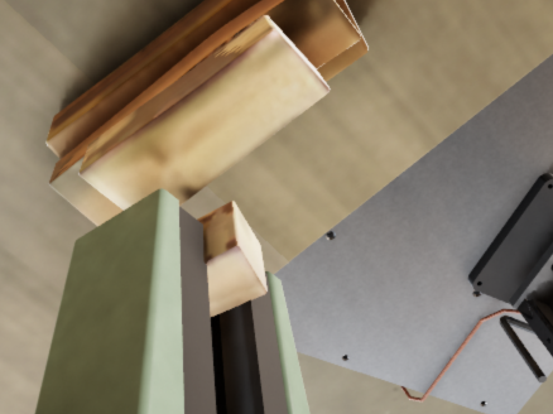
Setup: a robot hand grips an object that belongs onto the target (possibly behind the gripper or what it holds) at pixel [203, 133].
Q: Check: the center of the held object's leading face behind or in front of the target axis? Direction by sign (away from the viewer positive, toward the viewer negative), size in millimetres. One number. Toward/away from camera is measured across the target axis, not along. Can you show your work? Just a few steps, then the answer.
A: Leading end at (205, 241), target at (203, 133)
Gap along the axis ≈ 3.9 mm
Pushed straight on, it lands at (205, 230)
Its miss has a component of 97.1 px away from the viewer
Scale that way ≈ 4.53 px/mm
Offset = 97.1 / 4.53 = 21.4 mm
Answer: 21.4
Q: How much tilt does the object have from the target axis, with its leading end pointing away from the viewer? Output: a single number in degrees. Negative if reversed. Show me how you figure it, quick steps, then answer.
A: Leading end at (205, 241)
10 mm back along its center line: (208, 282)
If it were straight, that would be at (207, 270)
The difference has a component of 13.4 px away from the viewer
At about 4.5 px/mm, that's 13.4 / 4.5 = 3.0 mm
Its tail end leans asin(3.0 / 10) = 17° that way, so its leading end points toward the viewer
Answer: -17
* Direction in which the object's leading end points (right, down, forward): [-0.12, -0.66, 0.74]
